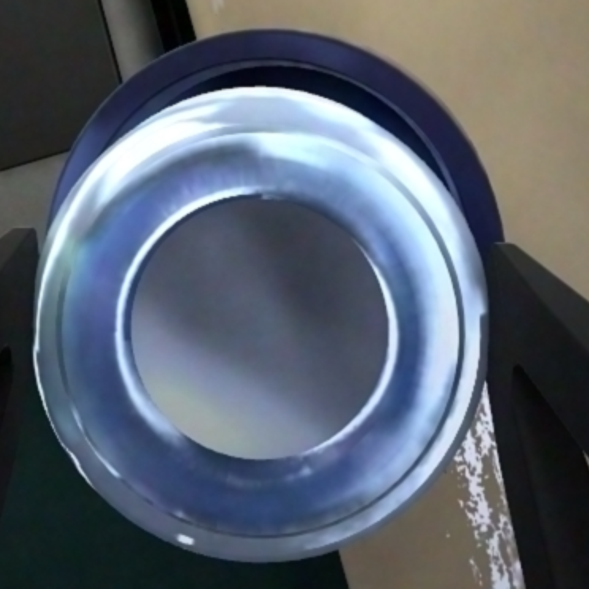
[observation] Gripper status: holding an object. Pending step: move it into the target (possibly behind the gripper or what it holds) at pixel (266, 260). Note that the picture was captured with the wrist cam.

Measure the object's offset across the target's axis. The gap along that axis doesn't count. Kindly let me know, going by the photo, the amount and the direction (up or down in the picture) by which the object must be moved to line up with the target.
Up, 3.5 mm

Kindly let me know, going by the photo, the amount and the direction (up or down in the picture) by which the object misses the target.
Down, 3.5 mm

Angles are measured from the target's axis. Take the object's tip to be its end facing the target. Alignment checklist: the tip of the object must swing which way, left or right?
right

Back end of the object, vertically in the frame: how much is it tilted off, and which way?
5°, down

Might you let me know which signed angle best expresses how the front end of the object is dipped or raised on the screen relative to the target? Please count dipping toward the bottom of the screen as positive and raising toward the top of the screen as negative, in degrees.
-5°

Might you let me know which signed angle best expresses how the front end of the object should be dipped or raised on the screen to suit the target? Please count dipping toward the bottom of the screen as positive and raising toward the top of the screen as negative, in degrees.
+5°
